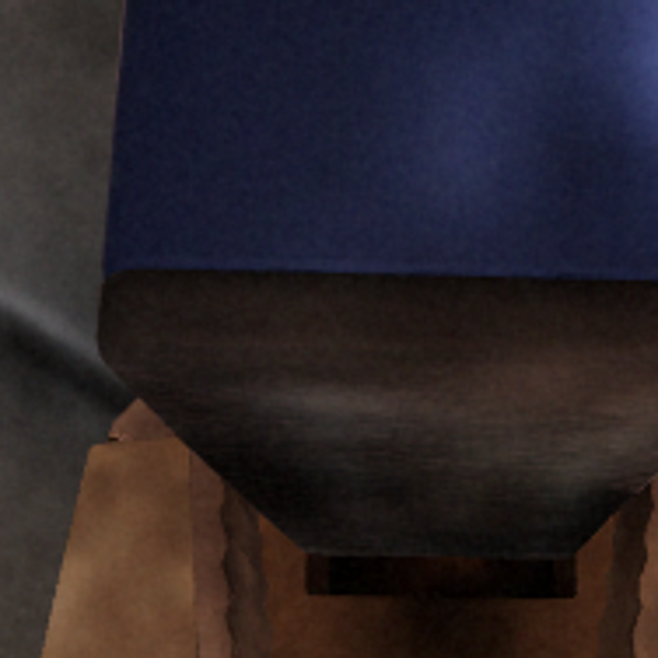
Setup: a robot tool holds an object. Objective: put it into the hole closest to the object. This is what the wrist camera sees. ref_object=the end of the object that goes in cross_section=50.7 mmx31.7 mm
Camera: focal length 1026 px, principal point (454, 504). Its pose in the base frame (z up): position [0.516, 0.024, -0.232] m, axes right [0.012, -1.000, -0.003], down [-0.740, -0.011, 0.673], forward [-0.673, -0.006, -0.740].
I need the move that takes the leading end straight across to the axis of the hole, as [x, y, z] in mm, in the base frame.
[-2.7, -0.4, 4.6]
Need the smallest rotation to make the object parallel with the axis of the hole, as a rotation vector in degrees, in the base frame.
[0, 7, 1]
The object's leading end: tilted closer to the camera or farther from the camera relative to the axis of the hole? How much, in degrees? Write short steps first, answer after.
If it were straight, the object would be seen about 19° from end-on
It's seen about 11° from end-on
Its back end leans 19 - 11 = 8° closer to the camera, so its leading end points farther from the camera
Answer: 8° farther
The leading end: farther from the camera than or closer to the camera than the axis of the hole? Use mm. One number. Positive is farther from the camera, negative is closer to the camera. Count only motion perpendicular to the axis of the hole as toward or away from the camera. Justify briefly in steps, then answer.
Leading end at (439, 475), hole at (441, 514)
Gap along the axis ≈ 8.2 mm
Pushed straight in, it lands at (439, 488)
Its miss has a component of 25.8 px farther from the camera
Scale that way ≈ 4.87 px/mm
Offset = 25.8 / 4.87 = 5.3 mm
Answer: +5.3
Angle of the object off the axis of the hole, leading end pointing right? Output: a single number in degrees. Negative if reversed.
0
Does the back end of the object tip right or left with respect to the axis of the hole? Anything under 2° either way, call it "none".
none
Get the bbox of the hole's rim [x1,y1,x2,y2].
[304, 433, 576, 598]
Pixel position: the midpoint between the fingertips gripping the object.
(442, 366)
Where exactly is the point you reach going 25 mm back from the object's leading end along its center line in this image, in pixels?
(440, 445)
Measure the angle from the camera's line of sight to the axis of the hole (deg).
16
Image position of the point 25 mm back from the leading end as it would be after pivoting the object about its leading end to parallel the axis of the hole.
(438, 427)
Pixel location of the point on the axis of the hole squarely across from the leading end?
(441, 501)
